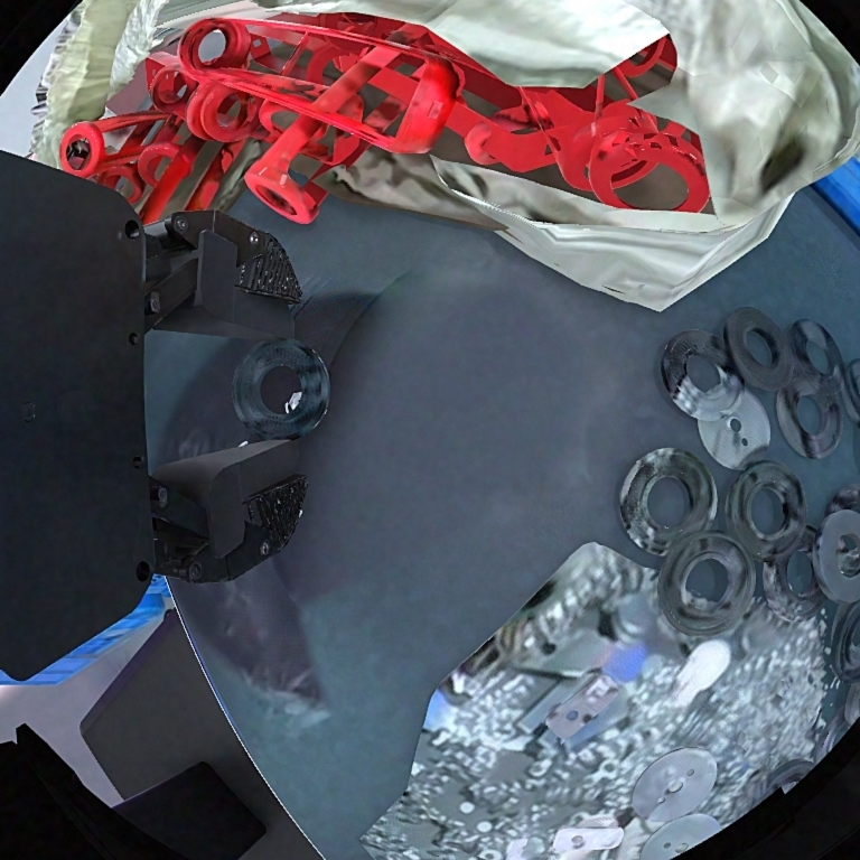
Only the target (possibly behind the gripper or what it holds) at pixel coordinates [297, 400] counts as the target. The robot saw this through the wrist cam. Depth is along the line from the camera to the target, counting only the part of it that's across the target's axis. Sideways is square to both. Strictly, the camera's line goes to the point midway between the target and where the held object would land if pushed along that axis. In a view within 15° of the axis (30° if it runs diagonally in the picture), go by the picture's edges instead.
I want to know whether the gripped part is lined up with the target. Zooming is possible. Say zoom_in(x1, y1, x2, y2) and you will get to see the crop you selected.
zoom_in(210, 300, 350, 440)
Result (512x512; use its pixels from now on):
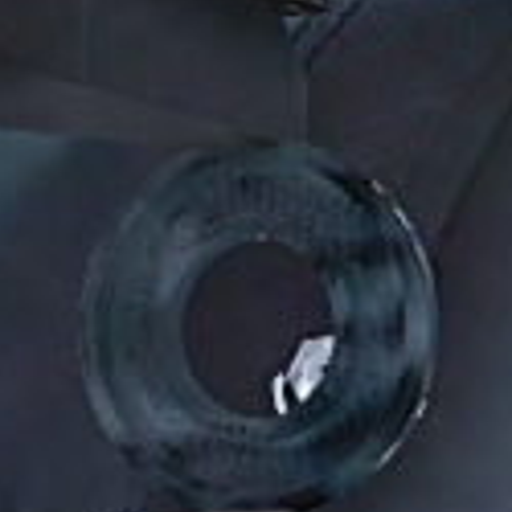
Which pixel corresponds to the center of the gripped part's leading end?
(262, 328)
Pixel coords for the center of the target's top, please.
(319, 366)
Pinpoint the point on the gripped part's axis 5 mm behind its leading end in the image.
(248, 328)
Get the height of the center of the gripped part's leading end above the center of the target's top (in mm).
11
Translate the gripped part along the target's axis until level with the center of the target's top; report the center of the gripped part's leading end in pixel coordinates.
(300, 357)
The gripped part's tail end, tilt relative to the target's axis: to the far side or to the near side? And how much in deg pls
19° to the near side
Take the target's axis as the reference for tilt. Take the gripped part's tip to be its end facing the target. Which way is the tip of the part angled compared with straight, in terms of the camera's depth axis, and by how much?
Away from the camera, 19°
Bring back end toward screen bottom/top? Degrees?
Toward screen top, 12°
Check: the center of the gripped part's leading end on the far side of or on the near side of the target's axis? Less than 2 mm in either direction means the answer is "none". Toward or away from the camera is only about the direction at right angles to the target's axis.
far side
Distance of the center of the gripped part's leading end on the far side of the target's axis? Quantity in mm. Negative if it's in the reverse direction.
3
